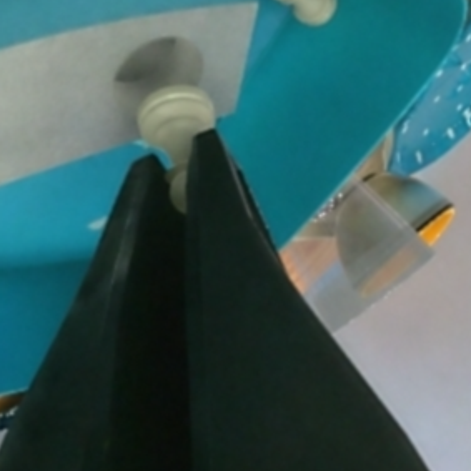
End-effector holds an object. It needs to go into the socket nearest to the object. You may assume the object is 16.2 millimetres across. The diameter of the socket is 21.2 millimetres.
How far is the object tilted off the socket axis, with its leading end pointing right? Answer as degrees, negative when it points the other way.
17
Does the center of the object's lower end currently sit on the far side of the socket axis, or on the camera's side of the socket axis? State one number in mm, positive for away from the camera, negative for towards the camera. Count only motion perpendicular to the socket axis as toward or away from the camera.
5.1
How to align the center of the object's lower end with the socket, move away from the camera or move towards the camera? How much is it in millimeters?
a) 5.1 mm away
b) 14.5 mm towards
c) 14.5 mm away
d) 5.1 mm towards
d
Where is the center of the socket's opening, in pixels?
(159, 79)
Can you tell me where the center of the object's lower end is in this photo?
(174, 111)
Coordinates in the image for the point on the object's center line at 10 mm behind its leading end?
(182, 148)
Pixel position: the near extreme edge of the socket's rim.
(137, 47)
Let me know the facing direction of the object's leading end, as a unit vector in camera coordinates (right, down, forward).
[-0.22, -0.84, 0.50]
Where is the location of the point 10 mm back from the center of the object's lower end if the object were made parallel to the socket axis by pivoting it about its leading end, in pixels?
(196, 142)
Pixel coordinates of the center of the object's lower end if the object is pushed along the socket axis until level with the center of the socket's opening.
(164, 96)
